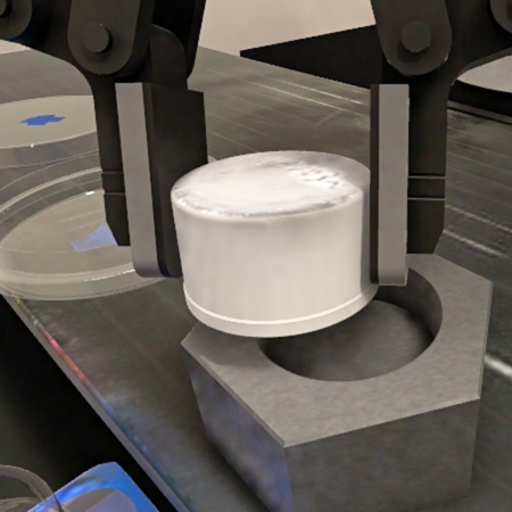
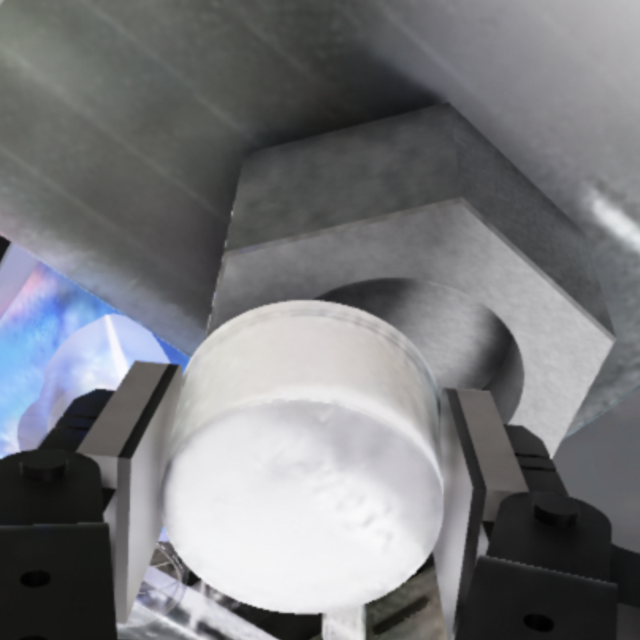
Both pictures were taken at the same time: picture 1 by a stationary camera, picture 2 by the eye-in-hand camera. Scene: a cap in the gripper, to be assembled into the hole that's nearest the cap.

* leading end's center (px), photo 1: [286, 280]
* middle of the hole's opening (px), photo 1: [348, 308]
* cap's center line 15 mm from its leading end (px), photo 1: [280, 216]
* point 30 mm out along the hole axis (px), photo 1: [340, 188]
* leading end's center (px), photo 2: [308, 413]
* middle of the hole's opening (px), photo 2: [392, 385]
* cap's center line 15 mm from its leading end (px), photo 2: [304, 475]
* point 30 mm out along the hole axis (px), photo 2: [395, 527]
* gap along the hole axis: 8 mm
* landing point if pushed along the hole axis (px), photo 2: [311, 380]
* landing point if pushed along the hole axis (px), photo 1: [290, 307]
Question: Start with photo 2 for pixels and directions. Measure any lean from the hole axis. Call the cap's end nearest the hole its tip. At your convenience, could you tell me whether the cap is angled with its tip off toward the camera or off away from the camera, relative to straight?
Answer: Away
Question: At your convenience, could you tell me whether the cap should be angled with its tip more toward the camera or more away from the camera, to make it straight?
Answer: Toward
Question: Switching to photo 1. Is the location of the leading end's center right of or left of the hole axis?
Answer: left
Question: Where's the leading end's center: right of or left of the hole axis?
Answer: left
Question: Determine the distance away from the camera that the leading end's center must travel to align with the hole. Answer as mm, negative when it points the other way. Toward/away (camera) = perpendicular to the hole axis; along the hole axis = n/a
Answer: -3
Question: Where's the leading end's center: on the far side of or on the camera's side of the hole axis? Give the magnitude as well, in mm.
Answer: 3 mm to the far side
